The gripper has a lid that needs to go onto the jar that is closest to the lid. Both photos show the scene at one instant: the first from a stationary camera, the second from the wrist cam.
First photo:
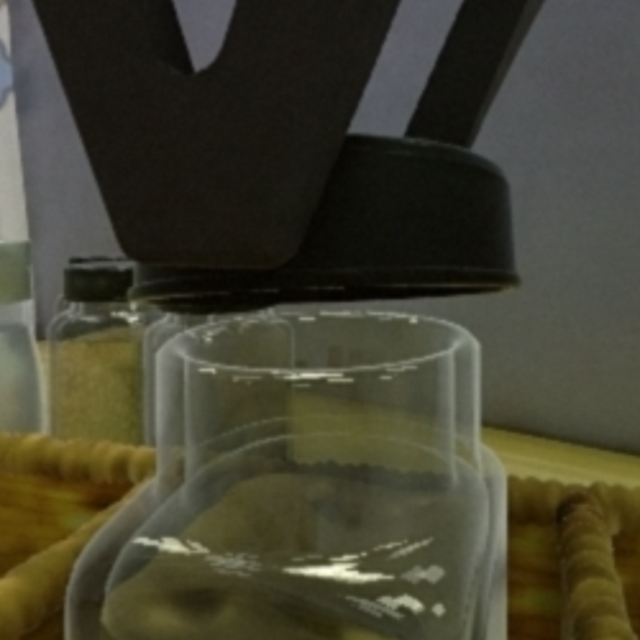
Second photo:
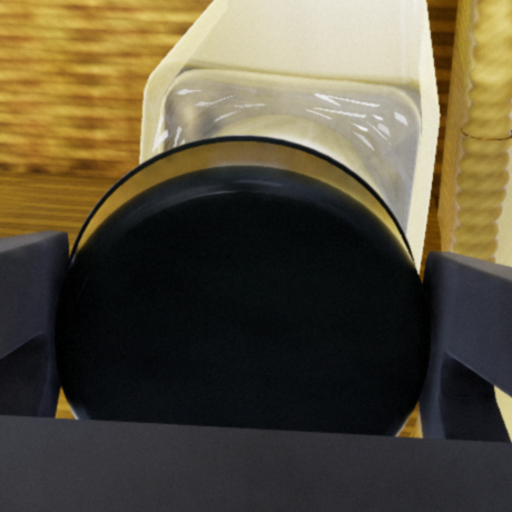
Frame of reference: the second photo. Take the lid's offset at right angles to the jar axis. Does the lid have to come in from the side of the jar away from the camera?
Yes

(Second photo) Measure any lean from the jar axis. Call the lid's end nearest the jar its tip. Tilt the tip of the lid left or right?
Right

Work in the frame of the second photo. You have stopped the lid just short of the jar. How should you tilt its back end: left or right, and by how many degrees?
Left, 8°

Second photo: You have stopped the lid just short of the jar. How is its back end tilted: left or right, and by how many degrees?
Right, 8°

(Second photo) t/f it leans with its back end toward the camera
true

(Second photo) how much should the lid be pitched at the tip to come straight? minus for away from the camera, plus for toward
+6°

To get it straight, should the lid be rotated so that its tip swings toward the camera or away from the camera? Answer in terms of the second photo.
Toward the camera

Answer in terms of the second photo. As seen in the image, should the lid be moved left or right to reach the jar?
Right

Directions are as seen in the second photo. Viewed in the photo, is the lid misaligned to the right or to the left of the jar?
Left

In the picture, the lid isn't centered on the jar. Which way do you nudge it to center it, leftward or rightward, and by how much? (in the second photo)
Rightward, 1.6 mm
